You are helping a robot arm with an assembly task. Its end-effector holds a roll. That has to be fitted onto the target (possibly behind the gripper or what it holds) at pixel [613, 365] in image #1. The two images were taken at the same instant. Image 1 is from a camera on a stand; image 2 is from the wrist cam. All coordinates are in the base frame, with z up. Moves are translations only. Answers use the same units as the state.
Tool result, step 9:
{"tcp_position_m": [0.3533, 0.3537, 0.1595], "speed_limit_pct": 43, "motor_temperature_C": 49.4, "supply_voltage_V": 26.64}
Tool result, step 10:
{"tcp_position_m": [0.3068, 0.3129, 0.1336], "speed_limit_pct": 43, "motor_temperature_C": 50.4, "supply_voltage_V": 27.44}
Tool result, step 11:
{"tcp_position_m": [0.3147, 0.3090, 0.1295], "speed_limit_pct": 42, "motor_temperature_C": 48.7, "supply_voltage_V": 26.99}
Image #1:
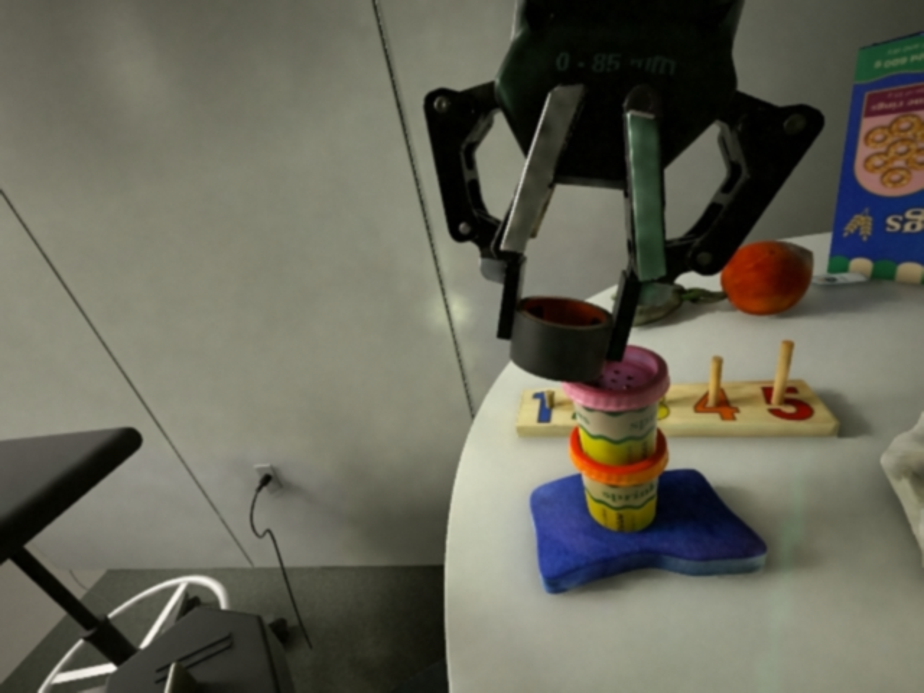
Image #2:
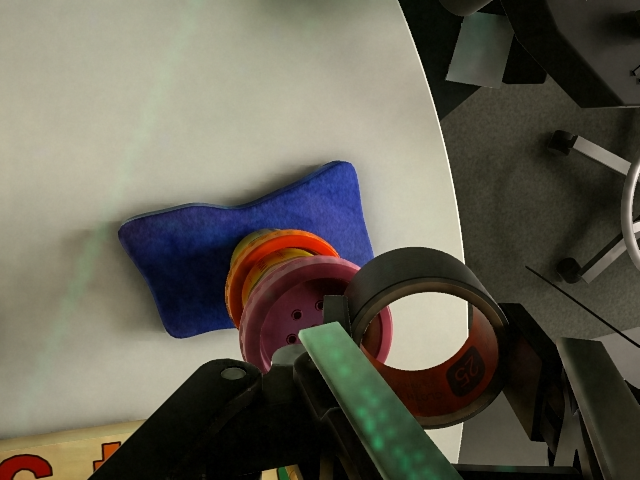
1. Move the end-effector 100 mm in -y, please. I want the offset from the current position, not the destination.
[0.0000, -0.1000, 0.0000]
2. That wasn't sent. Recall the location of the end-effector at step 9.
[0.3533, 0.3537, 0.1595]
